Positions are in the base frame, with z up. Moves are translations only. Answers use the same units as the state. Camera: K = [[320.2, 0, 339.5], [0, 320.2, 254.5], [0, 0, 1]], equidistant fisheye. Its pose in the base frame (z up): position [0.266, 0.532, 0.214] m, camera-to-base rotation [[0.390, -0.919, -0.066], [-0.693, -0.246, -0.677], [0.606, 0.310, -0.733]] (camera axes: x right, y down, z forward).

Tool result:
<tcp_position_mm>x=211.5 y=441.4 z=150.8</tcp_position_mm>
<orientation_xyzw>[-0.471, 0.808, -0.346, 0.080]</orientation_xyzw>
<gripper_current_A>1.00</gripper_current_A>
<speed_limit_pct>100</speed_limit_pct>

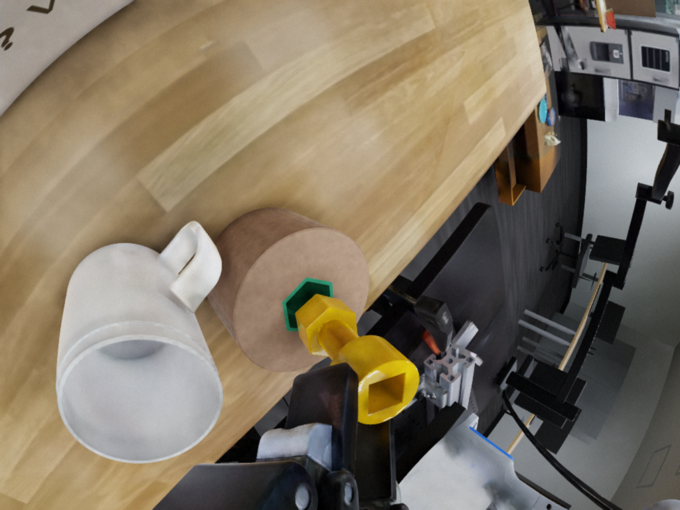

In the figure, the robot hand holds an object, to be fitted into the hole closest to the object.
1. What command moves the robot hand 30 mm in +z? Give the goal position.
x=211.5 y=441.4 z=180.8
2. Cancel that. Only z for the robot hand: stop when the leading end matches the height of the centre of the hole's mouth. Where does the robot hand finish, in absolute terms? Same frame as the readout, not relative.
x=211.5 y=441.4 z=144.1
